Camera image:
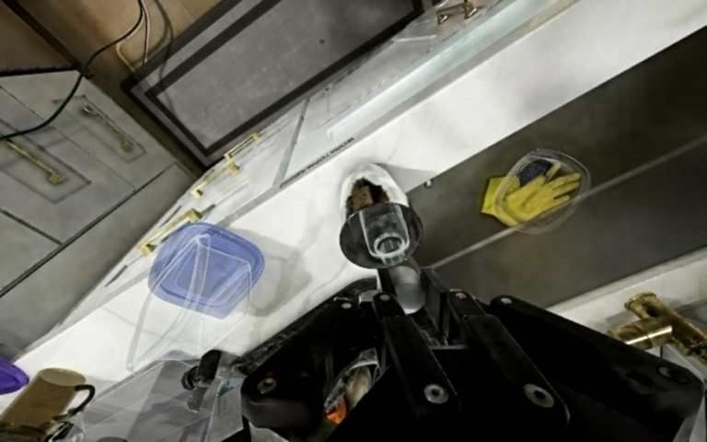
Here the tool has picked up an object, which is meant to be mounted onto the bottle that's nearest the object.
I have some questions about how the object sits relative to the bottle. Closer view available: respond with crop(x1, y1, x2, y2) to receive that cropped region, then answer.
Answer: crop(350, 230, 450, 330)
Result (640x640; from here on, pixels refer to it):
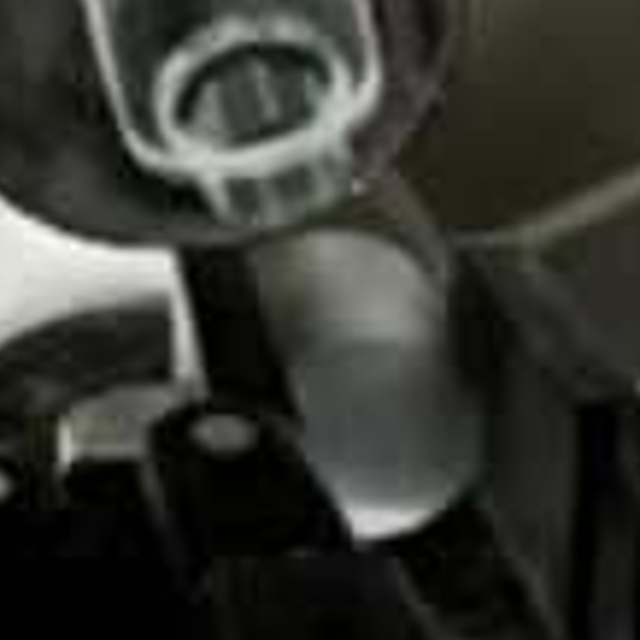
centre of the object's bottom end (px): (328, 327)
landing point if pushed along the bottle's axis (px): (280, 178)
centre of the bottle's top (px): (276, 174)
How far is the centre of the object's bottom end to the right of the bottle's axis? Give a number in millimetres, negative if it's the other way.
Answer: 0.4
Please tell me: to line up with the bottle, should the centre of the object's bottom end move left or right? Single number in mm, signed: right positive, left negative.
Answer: -0.4
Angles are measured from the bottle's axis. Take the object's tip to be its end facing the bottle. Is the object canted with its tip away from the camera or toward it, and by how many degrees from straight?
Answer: Tip away from the camera, 14°
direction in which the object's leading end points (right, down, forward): [-0.02, -0.35, 0.94]
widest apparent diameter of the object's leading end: 222 px
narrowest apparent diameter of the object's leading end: 187 px
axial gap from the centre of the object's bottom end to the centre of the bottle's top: 22.8 mm
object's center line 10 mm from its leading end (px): (347, 385)
